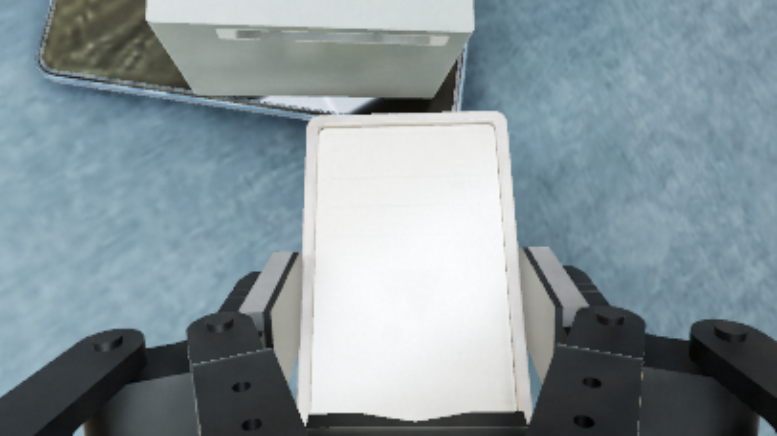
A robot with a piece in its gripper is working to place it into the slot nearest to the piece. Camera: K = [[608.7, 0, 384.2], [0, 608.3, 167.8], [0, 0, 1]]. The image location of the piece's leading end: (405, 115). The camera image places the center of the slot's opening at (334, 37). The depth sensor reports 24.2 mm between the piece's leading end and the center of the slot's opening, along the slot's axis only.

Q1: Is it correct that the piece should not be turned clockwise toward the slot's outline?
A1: No
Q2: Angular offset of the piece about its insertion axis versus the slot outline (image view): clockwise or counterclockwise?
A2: counterclockwise
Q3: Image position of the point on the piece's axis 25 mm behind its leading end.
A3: (408, 200)
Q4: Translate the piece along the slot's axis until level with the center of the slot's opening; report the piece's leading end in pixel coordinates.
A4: (404, 35)
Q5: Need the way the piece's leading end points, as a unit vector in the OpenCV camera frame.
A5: [-0.01, -0.94, 0.34]
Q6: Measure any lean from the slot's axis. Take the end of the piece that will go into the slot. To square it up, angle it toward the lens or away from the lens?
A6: Toward the lens
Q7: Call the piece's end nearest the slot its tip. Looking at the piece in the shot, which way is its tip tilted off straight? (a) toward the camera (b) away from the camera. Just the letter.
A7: b
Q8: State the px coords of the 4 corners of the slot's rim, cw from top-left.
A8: (232, 29), (433, 36), (429, 44), (235, 38)
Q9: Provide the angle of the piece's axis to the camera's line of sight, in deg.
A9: 65
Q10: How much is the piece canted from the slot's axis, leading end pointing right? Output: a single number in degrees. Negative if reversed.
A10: 0
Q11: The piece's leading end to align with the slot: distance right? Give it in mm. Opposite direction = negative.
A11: -20.4
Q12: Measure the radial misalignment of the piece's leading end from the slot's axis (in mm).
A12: 20.4
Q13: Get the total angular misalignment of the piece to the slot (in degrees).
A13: 9
